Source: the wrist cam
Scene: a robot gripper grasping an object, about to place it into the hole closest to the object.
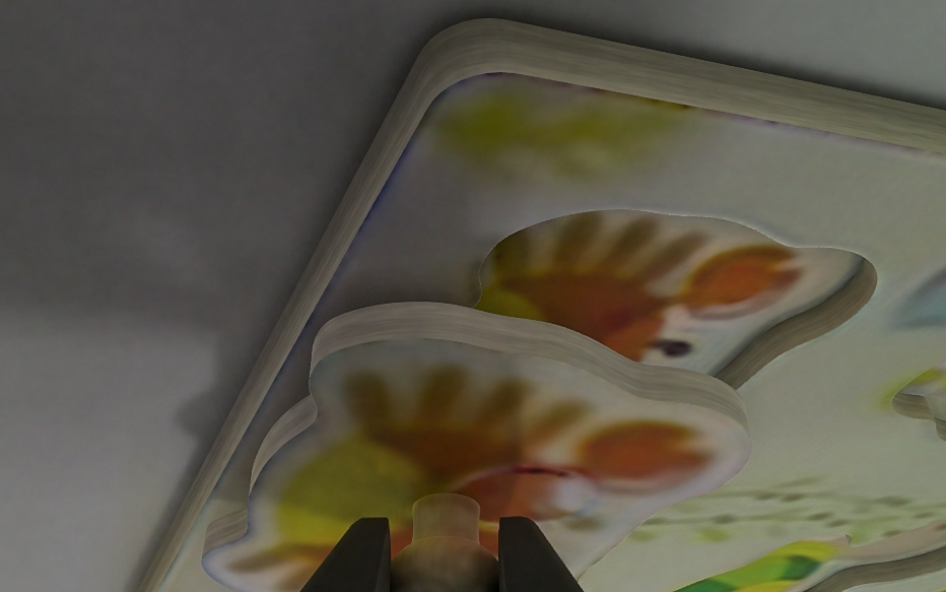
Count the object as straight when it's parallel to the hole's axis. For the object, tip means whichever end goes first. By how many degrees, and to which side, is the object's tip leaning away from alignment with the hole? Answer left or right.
7.4 degrees, right
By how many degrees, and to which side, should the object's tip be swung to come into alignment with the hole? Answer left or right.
7.4 degrees, left
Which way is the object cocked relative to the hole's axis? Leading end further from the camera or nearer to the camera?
Further
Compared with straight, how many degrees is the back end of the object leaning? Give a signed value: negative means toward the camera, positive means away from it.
-6.2°
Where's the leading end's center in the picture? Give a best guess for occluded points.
(459, 483)
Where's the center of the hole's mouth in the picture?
(594, 380)
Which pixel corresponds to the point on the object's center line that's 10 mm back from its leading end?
(457, 574)
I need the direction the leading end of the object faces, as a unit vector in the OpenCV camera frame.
[-0.01, -0.78, 0.62]
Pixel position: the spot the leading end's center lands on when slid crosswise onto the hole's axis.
(611, 462)
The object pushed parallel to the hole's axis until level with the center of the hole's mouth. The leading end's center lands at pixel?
(447, 400)
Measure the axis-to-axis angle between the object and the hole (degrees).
9.7 degrees
